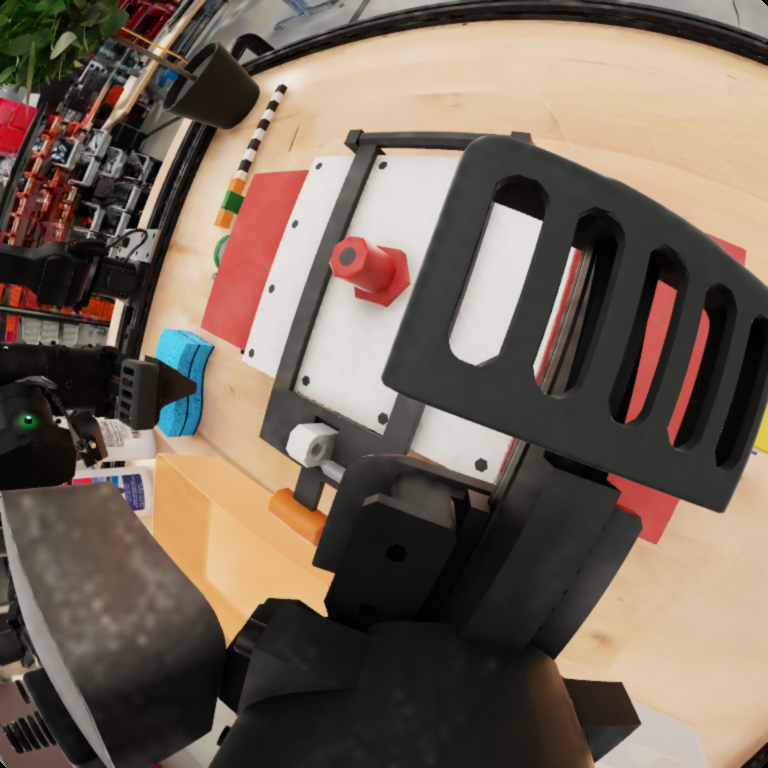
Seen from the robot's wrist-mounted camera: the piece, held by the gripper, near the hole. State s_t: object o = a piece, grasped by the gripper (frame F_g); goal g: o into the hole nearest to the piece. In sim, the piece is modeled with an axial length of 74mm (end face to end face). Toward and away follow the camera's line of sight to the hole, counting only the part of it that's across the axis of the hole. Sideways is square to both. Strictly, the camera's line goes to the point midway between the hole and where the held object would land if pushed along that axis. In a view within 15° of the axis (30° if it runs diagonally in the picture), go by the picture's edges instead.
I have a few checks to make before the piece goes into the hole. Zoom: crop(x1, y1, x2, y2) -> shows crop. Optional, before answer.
crop(290, 410, 390, 510)
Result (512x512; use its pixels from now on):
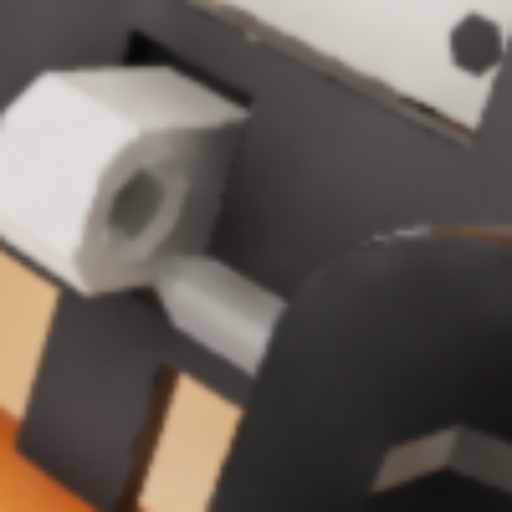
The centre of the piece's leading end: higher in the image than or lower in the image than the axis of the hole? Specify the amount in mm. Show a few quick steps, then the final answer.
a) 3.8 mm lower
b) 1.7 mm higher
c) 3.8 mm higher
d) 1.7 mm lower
Leading end at (160, 270), hole at (145, 210)
Gap along the axis ≈ 3.5 mm
Pushed straight in, it lands at (131, 252)
Its miss has a component of 43.2 px toward the bottom of the picture
Scale that way ≈ 11.45 px/mm
Offset = 43.2 / 11.45 = 3.8 mm
=> a
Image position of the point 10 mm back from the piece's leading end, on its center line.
(246, 324)
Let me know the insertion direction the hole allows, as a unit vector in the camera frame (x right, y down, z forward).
[-0.81, -0.35, 0.48]
